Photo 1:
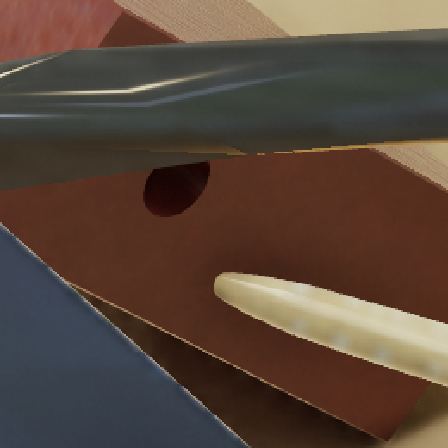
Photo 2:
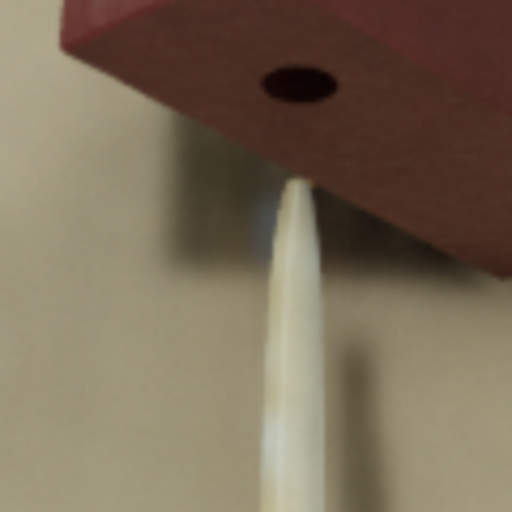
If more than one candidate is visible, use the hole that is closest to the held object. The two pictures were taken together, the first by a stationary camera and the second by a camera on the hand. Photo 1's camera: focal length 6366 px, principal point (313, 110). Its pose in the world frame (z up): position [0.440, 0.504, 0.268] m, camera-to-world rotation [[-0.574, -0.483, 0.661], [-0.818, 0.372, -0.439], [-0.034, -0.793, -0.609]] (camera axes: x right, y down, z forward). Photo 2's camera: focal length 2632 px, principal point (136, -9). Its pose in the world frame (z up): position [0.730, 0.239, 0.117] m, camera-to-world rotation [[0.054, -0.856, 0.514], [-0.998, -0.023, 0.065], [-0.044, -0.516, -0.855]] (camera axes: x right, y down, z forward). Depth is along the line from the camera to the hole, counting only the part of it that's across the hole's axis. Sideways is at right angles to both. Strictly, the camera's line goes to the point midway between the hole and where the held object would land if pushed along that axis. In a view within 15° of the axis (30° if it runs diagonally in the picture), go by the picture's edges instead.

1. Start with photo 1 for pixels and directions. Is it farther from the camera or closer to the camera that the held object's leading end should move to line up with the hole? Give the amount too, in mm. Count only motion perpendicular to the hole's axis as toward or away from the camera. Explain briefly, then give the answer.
Photo 1: leading end at (221, 284), hole at (176, 182)
Photo 2: leading end at (297, 183), hole at (299, 85)
Let g be the gap along the axis, d the offset away from photo 1's camera, and s the offset downward in photo 1
s ≈ 4.7 mm
In photo 1 it looks 10.0 mm out along the axis: 0.74 g + 0.67 d = 10.0
In photo 2 it looks 0.1 mm across the axis (right is positive): 0.56 d - 0.83 s = 0.1
Solving: g = 7.0 mm, d = 7.1 mm
Answer: closer, 7.1 mm

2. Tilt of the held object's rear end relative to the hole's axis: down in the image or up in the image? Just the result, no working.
up

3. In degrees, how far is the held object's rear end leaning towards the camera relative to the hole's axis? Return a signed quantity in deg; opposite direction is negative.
19
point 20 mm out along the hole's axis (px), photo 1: (291, 283)
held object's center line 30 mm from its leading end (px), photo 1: (380, 335)
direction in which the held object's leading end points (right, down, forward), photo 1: [-0.52, -0.14, 0.84]
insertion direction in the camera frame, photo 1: [-0.57, -0.48, 0.66]
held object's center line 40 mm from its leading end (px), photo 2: (292, 463)
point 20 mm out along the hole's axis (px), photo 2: (295, 260)
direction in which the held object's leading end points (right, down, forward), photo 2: [0.06, -0.59, 0.80]
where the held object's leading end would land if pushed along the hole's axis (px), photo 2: (299, 123)
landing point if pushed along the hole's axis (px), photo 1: (181, 249)

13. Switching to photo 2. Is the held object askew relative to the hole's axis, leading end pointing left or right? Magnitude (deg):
0°

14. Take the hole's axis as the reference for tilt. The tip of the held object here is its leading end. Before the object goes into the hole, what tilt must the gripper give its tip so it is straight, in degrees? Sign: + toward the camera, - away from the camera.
+23°

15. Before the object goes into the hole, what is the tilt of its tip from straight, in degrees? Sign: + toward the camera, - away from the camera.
-23°

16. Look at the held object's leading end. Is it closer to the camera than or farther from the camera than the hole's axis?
farther

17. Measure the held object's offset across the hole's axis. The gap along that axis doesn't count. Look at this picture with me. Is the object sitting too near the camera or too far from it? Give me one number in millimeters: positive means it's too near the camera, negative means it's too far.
-8.5 mm
